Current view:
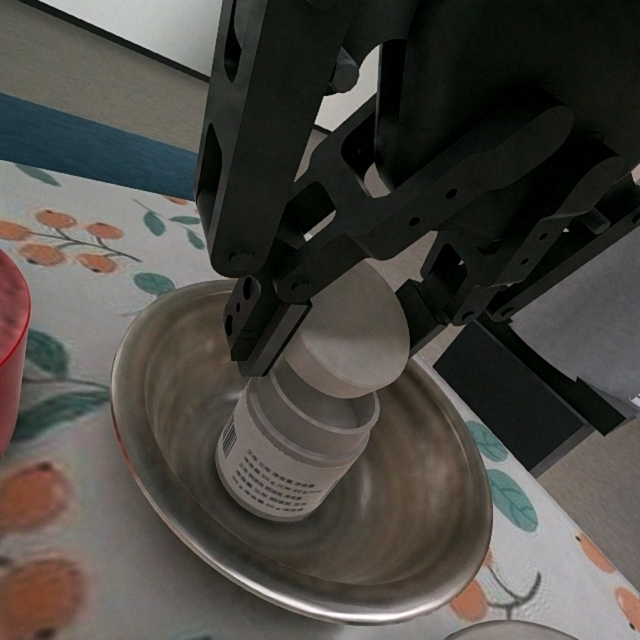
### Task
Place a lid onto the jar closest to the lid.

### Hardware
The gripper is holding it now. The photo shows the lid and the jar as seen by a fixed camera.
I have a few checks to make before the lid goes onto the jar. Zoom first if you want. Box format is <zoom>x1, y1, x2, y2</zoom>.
<zoom>140, 180, 440, 480</zoom>
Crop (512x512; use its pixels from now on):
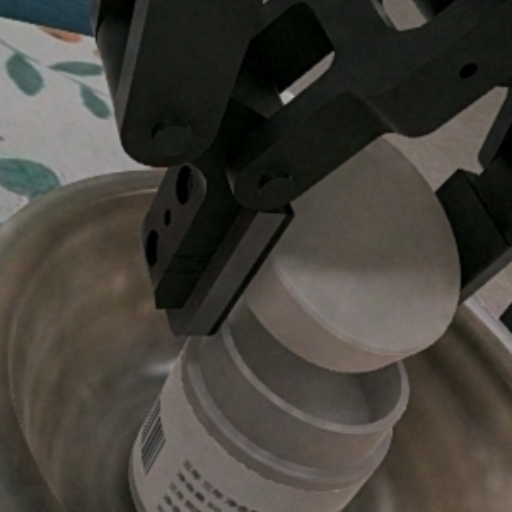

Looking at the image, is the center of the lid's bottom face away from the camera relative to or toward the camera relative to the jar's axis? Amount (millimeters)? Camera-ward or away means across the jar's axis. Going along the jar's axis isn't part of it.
9.2 mm away

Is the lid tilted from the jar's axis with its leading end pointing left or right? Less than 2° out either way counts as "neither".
left

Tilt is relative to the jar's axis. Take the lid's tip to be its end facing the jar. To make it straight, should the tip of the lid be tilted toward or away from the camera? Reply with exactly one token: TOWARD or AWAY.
TOWARD

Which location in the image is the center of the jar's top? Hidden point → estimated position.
[317, 345]

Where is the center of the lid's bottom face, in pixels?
[330, 251]

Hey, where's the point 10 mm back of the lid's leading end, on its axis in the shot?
[360, 231]

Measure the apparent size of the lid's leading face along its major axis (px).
249

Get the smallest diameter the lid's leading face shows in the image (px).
175

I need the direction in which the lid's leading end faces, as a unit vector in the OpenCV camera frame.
[-0.57, 0.41, 0.71]

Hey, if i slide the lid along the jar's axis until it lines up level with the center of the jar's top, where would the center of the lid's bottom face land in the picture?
[298, 303]
